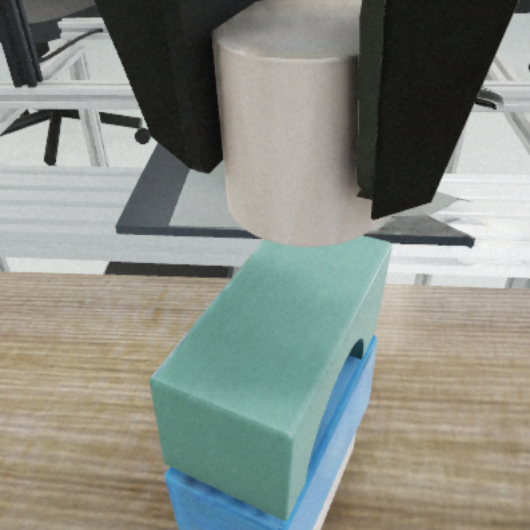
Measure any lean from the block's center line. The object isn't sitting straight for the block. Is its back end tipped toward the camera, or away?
Toward
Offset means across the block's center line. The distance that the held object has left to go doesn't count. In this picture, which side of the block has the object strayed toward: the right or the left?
It has strayed toward the right.
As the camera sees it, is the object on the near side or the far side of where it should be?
the near side
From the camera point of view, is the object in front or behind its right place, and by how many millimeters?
In front, 3.3 mm
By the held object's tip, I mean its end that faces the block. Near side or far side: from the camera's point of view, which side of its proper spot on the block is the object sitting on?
Near side
